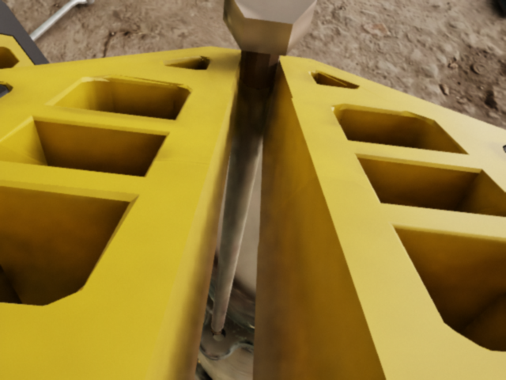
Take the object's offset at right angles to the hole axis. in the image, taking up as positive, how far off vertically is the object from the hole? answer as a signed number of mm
+2.0 mm
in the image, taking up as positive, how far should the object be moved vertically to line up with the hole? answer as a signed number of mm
-2.0 mm
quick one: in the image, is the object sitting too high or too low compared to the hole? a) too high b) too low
a
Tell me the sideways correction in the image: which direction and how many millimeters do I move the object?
Right, 1.3 mm
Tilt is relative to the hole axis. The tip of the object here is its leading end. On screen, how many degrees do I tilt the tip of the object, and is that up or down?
2.5°, down
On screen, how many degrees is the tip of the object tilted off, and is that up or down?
2.5°, up
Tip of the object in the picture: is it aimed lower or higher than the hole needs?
higher
